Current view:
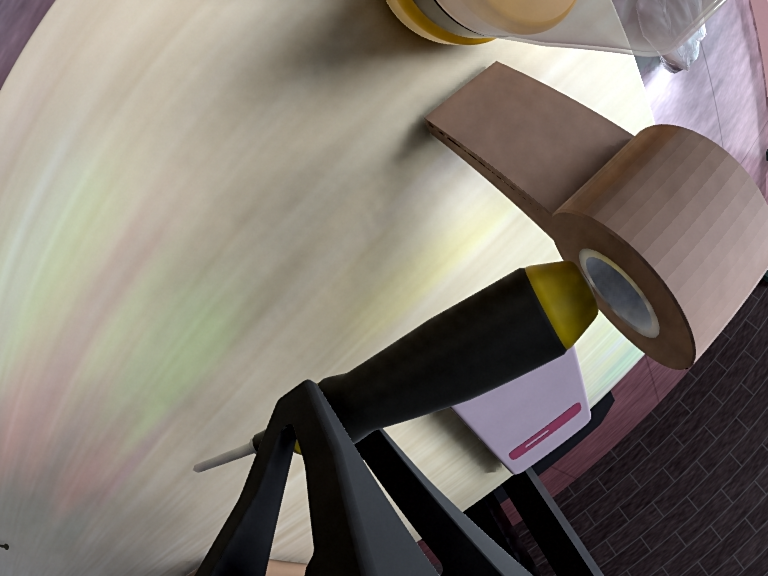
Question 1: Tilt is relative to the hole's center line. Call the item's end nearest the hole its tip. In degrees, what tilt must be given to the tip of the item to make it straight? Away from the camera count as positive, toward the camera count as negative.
+12.0°

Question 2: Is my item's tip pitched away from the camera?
No.

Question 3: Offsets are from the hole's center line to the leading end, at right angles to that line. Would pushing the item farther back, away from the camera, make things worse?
No

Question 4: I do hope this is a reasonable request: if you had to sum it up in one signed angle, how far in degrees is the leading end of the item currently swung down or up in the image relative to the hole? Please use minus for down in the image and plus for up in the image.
-14.2°

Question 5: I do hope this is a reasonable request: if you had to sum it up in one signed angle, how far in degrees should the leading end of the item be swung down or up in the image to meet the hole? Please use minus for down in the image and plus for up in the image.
+14.2°

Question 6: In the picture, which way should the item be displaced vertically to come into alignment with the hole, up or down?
Down

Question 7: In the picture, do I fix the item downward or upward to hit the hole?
Fix it downward in the picture.
